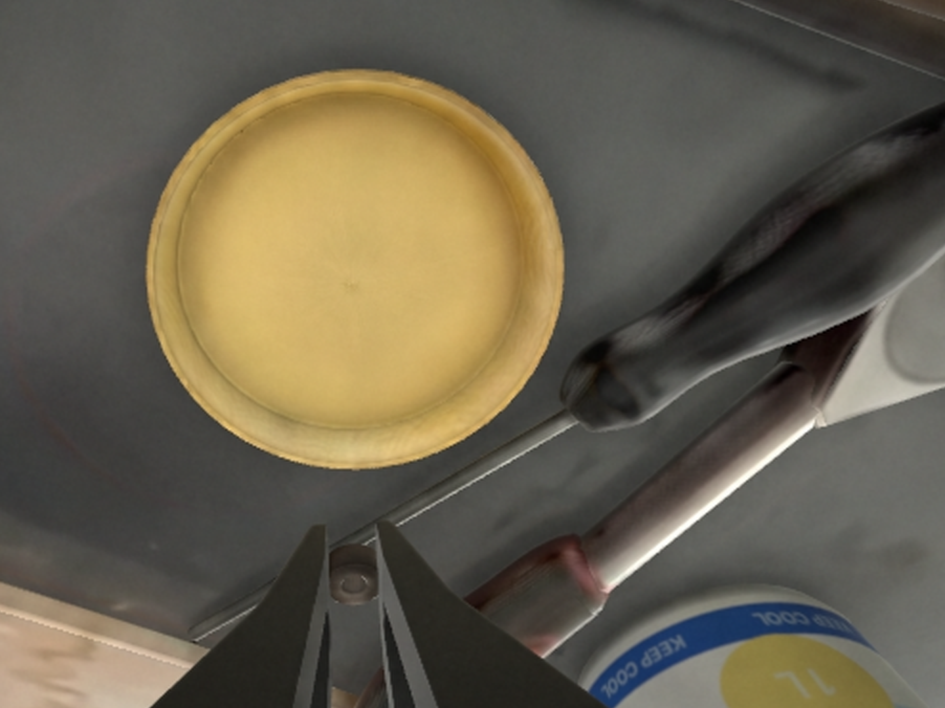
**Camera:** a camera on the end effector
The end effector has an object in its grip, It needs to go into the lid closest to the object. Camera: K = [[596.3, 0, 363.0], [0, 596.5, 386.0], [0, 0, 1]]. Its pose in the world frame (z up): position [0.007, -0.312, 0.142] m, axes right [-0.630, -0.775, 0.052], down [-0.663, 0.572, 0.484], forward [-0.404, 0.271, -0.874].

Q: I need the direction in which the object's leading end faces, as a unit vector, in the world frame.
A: [0.03, -0.02, -1.00]

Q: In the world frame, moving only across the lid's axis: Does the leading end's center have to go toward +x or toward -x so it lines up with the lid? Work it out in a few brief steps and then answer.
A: Move to the right ≈ 5.3 mm, along [-0.59, -0.81, 0.00]
Move further from the camera ≈ -40.1 mm, along [-0.81, 0.59, 0.00]
x: 5.3 × -0.59 + -40.1 × -0.81 = 29.4 mm
Answer: +x

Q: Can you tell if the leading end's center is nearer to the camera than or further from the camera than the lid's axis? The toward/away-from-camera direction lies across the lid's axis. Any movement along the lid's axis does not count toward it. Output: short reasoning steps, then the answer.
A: Leading end at (353, 562), lid at (358, 303)
Gap along the axis ≈ 37.8 mm
Pushed straight in, it lands at (347, 452)
Its miss has a component of 147.0 px further from the camera
Scale that way ≈ 3.67 px/mm
Offset = 147.0 / 3.67 = 40.1 mm
Answer: Further

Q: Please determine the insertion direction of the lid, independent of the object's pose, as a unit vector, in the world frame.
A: [0.00, 0.00, -1.00]

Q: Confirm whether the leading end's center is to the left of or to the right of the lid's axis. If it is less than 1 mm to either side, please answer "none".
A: Left
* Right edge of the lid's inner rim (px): (557, 289)
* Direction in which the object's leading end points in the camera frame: [-0.06, -0.51, 0.86]
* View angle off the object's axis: 47 degrees
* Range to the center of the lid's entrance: 13.4 cm
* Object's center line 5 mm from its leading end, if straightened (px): (353, 581)
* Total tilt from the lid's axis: 2 degrees
